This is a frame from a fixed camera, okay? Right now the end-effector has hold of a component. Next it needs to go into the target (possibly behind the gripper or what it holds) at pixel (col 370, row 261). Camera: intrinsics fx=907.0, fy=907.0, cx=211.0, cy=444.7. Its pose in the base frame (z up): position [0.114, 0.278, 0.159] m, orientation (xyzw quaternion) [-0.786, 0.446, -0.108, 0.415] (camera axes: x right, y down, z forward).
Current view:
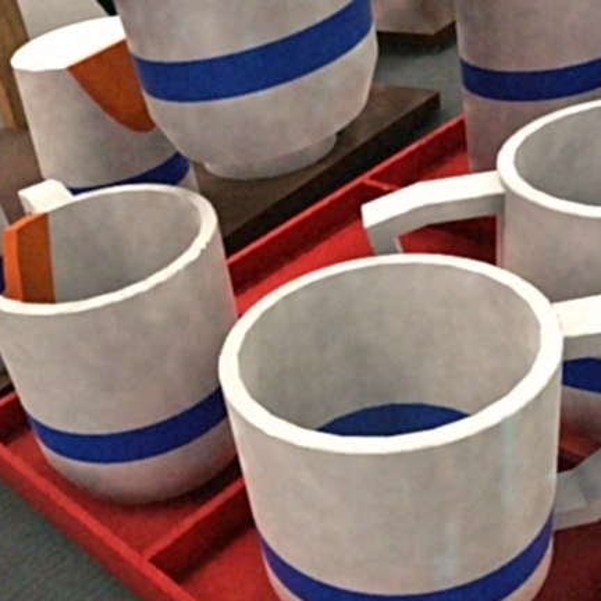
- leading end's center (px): (269, 117)
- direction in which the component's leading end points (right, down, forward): [0.26, 0.72, 0.64]
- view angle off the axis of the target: 60°
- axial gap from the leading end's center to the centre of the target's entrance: 53 mm
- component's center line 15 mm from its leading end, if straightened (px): (259, 55)
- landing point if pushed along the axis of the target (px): (299, 298)
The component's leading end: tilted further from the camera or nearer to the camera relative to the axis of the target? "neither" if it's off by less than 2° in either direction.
neither
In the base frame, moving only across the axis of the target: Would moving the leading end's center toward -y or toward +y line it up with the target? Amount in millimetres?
10 mm -y
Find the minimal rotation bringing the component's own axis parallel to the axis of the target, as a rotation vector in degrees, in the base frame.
[2, 3, 0]
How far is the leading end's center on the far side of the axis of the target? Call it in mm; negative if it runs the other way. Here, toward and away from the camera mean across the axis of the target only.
-14
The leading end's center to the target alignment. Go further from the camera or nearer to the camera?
further
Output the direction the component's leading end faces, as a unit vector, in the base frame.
[0.05, -0.04, -1.00]
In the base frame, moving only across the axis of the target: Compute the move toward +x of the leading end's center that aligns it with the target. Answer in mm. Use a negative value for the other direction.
24
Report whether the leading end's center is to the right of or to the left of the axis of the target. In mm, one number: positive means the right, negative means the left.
-21
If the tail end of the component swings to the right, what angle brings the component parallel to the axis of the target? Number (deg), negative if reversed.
4
